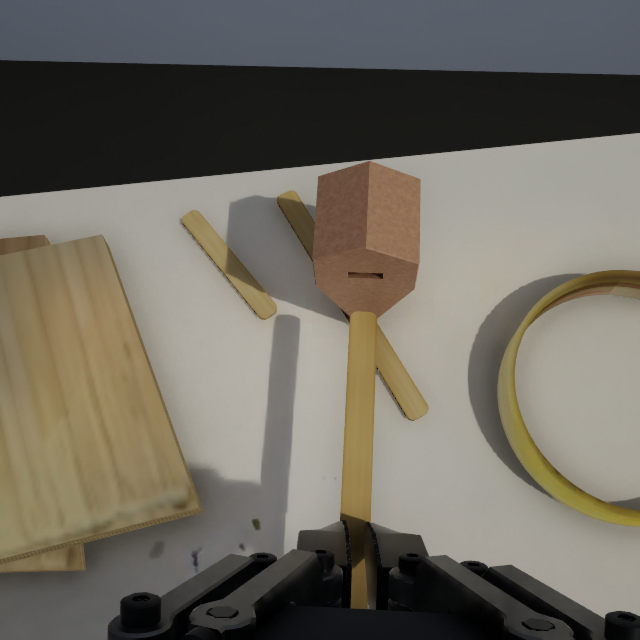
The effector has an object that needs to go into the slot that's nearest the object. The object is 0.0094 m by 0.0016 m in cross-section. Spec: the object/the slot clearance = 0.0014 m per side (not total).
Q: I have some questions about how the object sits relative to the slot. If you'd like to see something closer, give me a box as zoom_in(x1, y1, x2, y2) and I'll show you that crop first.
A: zoom_in(280, 240, 460, 420)
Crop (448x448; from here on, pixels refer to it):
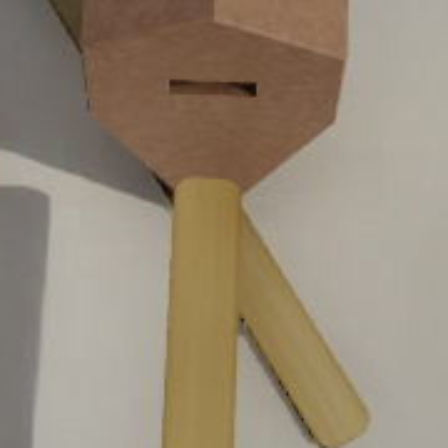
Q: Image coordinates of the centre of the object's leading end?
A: (208, 180)
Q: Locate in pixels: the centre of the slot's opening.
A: (212, 88)
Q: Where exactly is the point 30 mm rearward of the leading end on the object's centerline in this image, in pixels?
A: (199, 390)
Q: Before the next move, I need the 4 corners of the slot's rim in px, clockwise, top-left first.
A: (168, 80), (257, 83), (256, 96), (168, 93)
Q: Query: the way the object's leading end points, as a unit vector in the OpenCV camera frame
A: [0.06, -0.93, 0.37]
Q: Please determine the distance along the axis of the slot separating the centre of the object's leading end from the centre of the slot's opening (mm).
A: 11.5 mm
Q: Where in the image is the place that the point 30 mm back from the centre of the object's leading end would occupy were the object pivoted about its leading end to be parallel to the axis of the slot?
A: (199, 390)
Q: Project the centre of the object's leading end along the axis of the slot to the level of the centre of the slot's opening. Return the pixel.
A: (211, 104)
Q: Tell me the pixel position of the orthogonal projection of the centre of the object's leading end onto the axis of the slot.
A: (209, 165)
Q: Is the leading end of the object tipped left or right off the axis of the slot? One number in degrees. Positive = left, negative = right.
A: 0.0
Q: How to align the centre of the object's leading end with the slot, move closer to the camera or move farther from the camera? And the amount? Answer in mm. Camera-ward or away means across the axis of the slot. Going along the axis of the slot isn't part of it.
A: Closer, 5.3 mm
